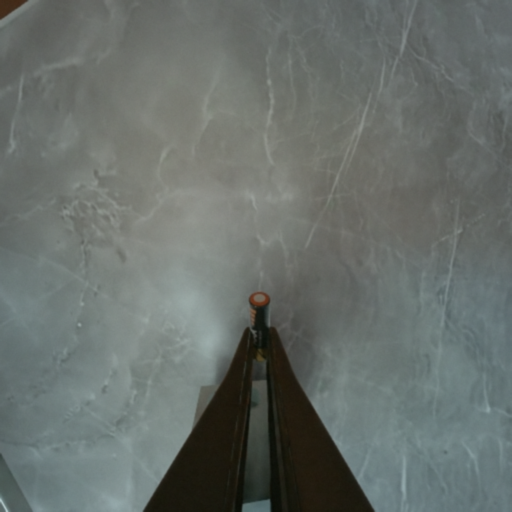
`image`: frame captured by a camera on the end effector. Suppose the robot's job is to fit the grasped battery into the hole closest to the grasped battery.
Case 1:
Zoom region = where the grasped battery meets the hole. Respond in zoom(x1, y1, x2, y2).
zoom(190, 280, 360, 450)
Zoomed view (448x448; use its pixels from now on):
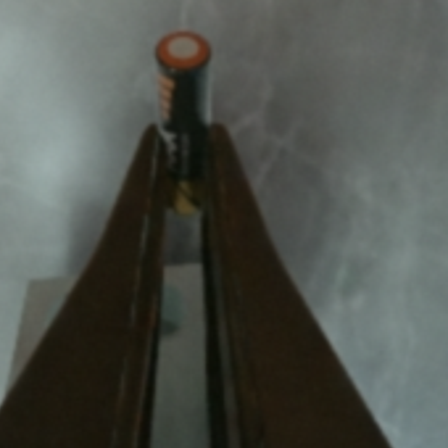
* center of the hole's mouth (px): [162, 308]
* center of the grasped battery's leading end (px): [183, 197]
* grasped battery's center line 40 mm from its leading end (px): [183, 65]
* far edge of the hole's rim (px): [163, 282]
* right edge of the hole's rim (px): [186, 308]
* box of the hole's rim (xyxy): [138, 283, 185, 336]
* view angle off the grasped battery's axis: 31 degrees
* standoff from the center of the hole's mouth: 27.0 mm
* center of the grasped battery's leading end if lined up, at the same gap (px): [163, 219]
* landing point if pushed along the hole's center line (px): [181, 283]
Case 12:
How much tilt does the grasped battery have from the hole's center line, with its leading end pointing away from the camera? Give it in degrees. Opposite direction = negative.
11
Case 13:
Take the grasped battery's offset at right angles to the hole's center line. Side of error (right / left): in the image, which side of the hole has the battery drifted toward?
Right
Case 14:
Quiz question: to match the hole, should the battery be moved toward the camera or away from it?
Toward it
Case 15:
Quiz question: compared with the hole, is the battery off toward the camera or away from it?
Away from it
